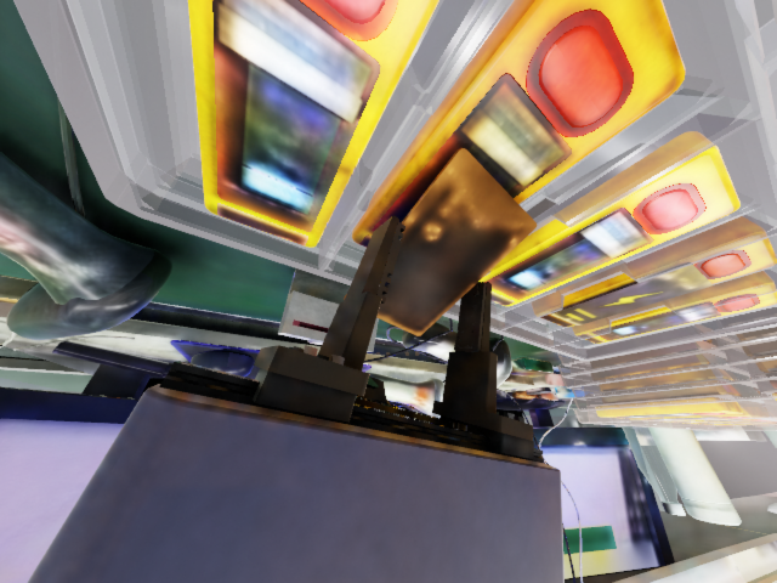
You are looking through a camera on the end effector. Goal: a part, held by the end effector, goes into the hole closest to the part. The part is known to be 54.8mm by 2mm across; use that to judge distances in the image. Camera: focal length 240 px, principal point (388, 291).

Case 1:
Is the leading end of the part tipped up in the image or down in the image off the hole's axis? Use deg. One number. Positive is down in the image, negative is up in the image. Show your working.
Leading end at (384, 319)
50 mm back along its center line: (443, 254)
If it were straight, that would be at (449, 305)
The difference has a component of 55.0 px up in the image
At about 2.21 px/mm, that's 55.0 / 2.21 = 24.9 mm
Its tail end leans asin(24.9 / 50) = 30° that way, so its leading end points down in the image
=> 30
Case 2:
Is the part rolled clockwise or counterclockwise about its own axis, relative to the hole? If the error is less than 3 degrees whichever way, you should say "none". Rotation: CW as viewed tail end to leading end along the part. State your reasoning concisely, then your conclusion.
Across its leading end, its midline runs from (342, 300) to (418, 335)
Matched to the hole, that would run from (342, 305) to (417, 331)
So it's rolled about 7° clockwise
=> clockwise
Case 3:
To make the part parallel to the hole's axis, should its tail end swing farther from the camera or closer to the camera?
closer
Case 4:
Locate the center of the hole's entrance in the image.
(332, 331)
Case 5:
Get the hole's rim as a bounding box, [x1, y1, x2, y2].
[298, 321, 361, 340]
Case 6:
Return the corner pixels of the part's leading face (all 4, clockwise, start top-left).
(342, 299), (418, 334), (419, 337), (342, 301)
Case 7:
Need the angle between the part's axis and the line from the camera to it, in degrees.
60
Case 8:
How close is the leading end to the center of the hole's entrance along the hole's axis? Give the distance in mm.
Hard to tell from this far: about 68 to 90 mm. A closer look would help.
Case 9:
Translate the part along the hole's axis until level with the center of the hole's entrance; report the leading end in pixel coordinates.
(332, 330)
